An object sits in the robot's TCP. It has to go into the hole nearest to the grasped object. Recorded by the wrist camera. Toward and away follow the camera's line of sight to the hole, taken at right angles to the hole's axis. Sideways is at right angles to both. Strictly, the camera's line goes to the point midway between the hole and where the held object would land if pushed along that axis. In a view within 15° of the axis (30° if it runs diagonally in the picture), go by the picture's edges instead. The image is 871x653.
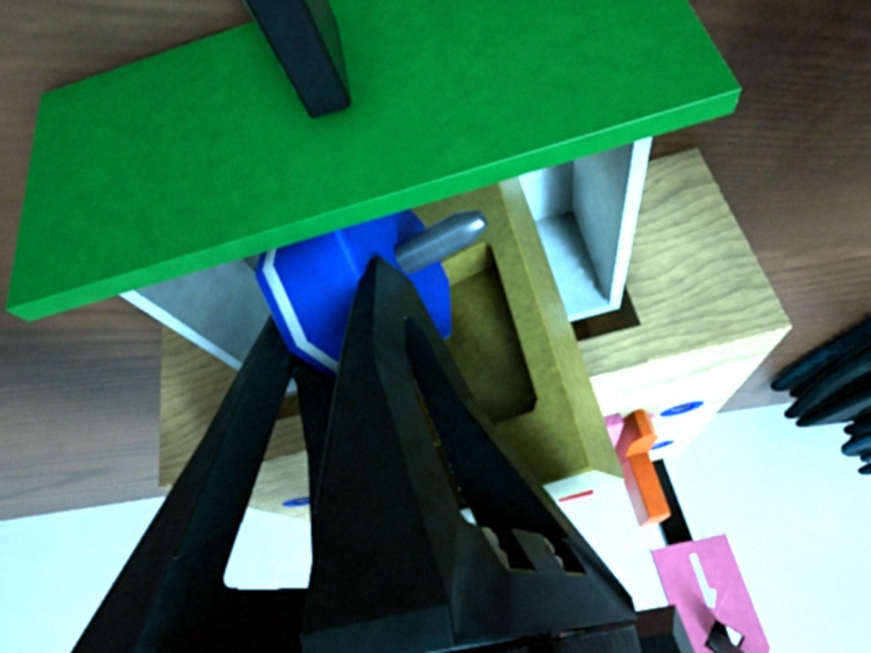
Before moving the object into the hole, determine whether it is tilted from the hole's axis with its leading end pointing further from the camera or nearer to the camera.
Nearer

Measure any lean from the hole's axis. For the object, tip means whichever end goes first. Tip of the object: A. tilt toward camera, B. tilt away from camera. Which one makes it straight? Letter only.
B

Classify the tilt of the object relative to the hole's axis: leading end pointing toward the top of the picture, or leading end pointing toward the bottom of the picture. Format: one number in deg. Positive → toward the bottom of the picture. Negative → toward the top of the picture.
10

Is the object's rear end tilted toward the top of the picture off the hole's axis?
Yes

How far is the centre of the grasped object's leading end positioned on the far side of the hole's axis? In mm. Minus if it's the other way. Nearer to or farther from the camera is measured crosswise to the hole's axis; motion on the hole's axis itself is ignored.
14

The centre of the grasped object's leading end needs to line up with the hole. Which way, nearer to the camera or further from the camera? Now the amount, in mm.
14 mm nearer

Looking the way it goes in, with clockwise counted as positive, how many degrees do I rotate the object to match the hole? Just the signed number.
-3

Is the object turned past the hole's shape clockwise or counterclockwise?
clockwise
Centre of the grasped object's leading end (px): (413, 325)
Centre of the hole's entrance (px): (460, 340)
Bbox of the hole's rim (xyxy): [396, 238, 540, 449]
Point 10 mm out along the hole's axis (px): (441, 329)
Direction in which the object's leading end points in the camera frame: [0.56, 0.51, 0.66]
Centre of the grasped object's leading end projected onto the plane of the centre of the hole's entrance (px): (419, 328)
